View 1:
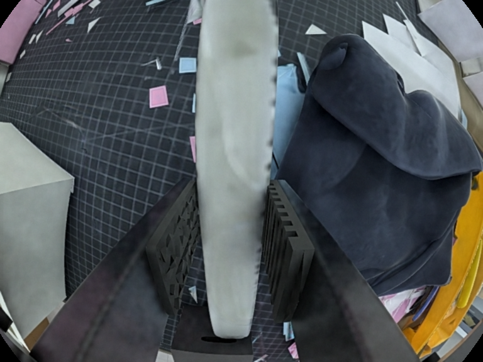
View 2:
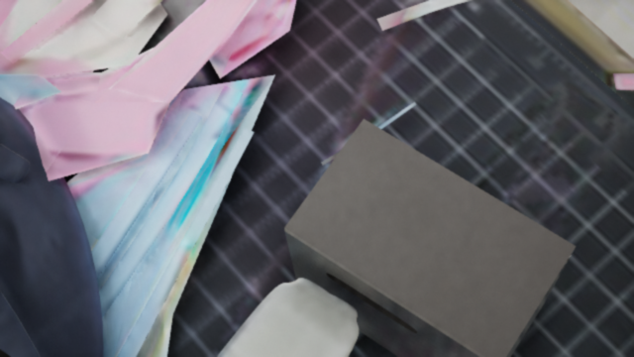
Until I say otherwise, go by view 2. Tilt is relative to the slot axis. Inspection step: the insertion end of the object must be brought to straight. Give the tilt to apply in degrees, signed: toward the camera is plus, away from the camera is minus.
15°
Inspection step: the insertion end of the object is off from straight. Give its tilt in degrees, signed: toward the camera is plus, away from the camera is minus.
-15°
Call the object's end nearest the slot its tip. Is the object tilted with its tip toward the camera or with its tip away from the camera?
It's tilted 15° with its tip away from the camera.
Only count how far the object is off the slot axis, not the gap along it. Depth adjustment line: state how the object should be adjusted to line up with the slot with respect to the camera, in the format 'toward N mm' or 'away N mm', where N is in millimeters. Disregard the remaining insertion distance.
toward 1.5 mm
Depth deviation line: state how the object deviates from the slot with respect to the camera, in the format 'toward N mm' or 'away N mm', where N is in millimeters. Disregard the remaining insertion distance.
away 1.5 mm
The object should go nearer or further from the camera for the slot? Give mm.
Nearer, 1.5 mm.
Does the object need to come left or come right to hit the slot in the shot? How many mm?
Right, 9.2 mm
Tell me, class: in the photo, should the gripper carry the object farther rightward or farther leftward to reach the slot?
It should carry it farther rightward.
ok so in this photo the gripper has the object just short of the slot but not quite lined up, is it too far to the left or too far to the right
too far to the left
